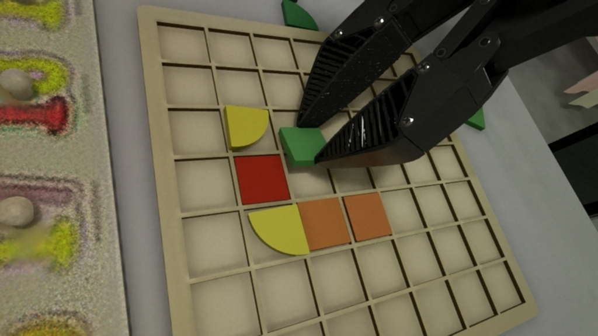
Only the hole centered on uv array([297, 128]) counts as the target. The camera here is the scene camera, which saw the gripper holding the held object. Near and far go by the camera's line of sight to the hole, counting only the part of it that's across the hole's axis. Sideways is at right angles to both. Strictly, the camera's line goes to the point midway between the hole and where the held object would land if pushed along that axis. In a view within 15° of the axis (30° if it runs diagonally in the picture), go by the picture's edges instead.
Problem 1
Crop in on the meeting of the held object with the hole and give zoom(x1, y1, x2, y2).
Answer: zoom(210, 80, 370, 240)
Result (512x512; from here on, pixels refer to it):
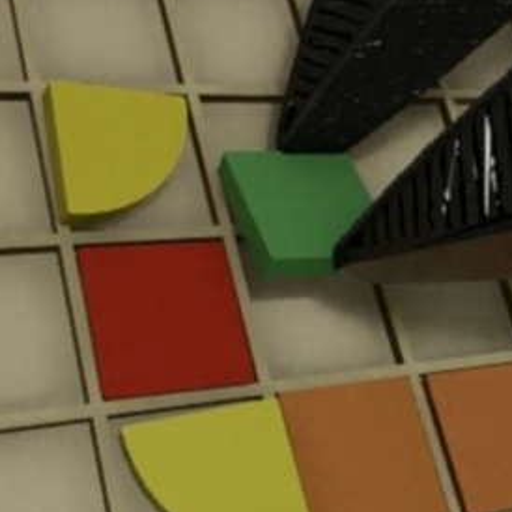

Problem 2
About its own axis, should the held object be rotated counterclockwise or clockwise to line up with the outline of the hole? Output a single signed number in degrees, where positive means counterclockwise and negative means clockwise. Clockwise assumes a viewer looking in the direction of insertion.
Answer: 0

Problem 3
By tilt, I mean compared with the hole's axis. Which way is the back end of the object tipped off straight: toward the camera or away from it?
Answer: The back end is tipped away from the camera.

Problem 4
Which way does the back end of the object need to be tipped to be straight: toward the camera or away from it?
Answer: The back end needs to be tipped toward the camera.

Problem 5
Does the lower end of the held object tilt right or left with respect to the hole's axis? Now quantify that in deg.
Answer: Right, 11°

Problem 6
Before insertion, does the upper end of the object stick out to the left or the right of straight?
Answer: left

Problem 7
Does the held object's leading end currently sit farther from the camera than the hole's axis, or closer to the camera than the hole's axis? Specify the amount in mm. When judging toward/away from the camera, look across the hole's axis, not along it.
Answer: Closer, 11.9 mm

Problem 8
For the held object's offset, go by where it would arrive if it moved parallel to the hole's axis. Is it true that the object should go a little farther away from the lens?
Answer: Yes

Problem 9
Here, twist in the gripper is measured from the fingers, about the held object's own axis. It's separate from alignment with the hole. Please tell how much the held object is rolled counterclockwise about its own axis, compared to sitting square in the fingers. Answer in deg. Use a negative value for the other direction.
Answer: 0

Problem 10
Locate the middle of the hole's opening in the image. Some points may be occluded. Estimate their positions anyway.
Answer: (280, 156)

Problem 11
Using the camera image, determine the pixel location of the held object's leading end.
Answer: (302, 220)

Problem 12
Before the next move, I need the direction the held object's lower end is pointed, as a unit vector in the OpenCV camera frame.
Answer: [-0.33, 0.65, 0.68]

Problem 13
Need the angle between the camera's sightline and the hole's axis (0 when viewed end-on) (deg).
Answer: 39°

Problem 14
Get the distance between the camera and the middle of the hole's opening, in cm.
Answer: 20.0 cm

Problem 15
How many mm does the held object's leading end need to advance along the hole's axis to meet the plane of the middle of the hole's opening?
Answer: 4.6 mm

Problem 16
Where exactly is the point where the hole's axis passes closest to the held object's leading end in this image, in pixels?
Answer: (289, 144)

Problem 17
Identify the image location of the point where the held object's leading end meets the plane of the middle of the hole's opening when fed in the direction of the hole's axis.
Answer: (292, 231)
